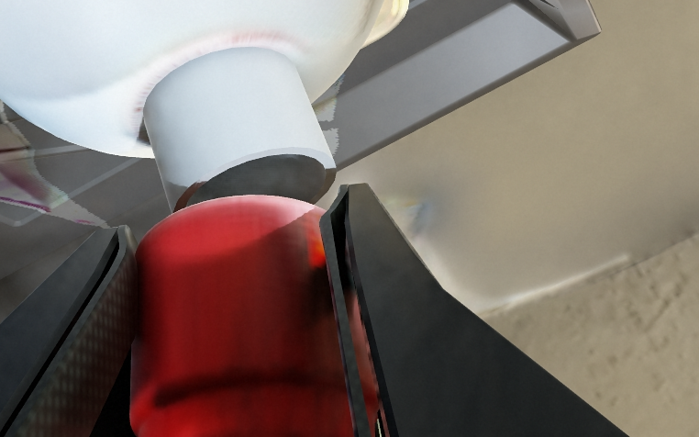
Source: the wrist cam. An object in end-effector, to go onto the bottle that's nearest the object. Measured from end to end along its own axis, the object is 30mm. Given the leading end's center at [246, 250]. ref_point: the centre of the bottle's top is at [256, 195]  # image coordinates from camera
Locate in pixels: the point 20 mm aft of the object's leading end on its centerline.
[255, 403]
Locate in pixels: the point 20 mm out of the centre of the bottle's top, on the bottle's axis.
[305, 335]
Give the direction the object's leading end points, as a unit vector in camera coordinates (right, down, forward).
[-0.08, -0.80, 0.59]
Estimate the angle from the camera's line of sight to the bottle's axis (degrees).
63.5 degrees
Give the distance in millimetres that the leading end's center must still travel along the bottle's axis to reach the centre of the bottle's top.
7.1 mm
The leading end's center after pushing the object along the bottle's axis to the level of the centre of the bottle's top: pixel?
[230, 202]
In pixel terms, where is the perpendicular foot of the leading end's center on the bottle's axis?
[273, 243]
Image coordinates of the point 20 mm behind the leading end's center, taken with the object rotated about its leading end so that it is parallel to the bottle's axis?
[297, 400]
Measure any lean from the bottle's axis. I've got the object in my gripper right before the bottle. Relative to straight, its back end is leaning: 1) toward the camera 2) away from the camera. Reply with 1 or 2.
1
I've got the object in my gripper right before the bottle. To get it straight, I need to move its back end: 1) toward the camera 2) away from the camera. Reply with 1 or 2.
2
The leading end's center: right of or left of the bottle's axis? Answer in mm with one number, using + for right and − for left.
-3.5
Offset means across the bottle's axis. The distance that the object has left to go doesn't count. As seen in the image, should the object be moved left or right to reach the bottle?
Right
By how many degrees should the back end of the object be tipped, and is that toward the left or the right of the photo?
13.1°, toward the right.
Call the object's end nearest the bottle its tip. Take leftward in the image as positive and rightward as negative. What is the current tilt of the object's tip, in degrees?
-13.1°
